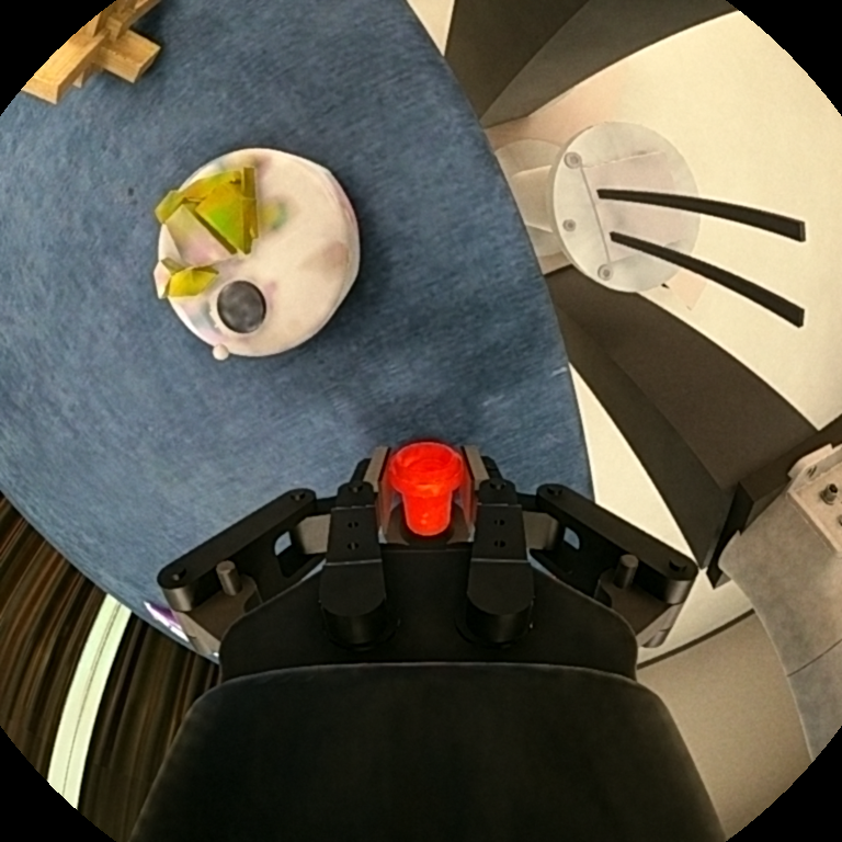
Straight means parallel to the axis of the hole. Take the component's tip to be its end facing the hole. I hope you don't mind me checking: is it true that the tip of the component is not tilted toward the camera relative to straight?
No
